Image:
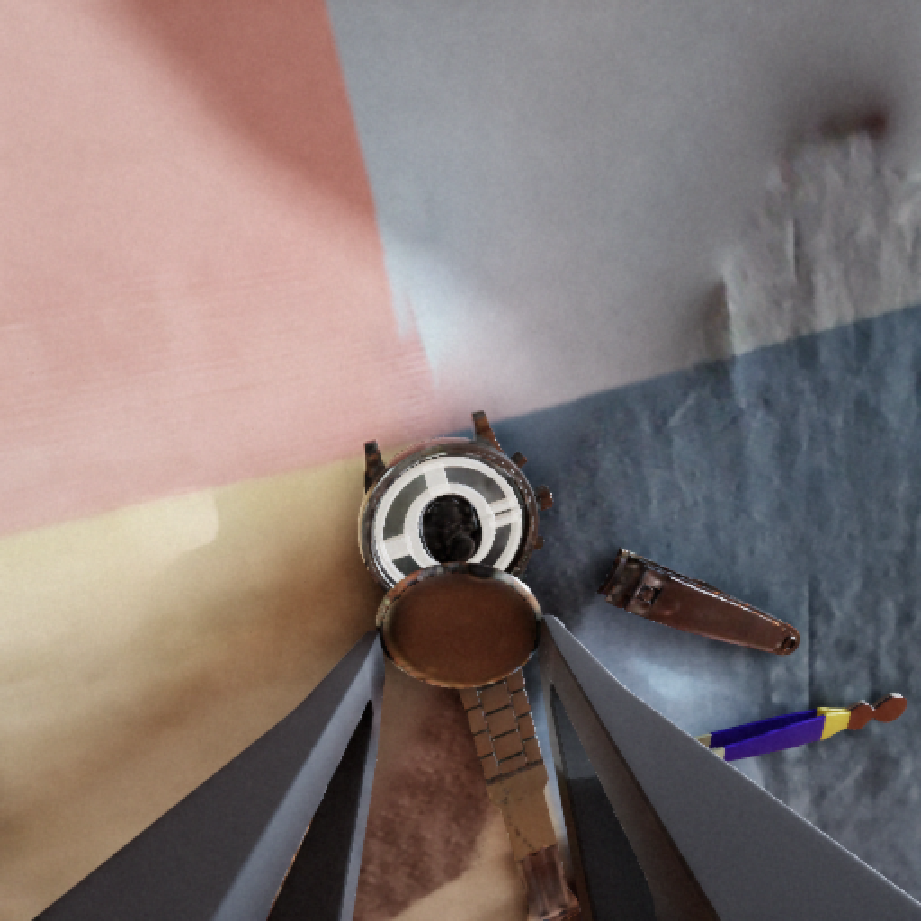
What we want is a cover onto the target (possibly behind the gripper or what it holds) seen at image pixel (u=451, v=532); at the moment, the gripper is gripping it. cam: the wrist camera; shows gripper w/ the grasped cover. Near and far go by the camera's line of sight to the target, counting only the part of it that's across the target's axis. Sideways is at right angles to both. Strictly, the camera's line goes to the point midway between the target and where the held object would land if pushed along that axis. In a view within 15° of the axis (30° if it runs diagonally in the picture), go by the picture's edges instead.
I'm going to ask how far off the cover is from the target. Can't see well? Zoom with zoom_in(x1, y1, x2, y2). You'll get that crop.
zoom_in(250, 400, 710, 860)
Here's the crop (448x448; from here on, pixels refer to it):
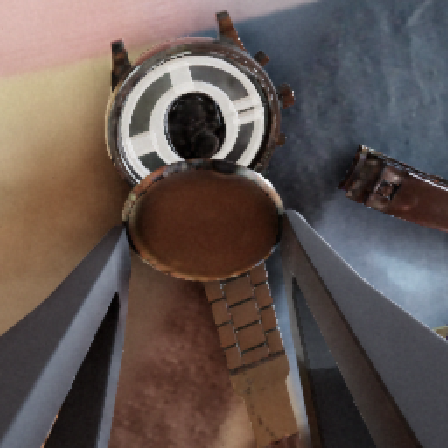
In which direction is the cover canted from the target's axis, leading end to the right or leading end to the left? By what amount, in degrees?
16 degrees right
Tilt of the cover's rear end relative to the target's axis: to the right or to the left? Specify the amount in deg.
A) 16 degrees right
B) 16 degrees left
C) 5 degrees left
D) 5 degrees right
B
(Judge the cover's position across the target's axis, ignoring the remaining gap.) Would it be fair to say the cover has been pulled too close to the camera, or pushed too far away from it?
pushed
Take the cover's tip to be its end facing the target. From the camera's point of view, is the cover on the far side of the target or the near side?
The far side
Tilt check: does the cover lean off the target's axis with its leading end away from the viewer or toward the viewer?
Toward
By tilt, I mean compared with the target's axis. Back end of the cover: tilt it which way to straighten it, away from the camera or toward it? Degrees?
Toward the camera, 7°
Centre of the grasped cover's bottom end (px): (203, 220)
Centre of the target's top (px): (196, 129)
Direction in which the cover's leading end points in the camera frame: [0.00, -0.43, 0.90]
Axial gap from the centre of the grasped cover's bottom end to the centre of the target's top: 0.64 cm
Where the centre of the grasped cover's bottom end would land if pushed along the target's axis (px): (198, 206)
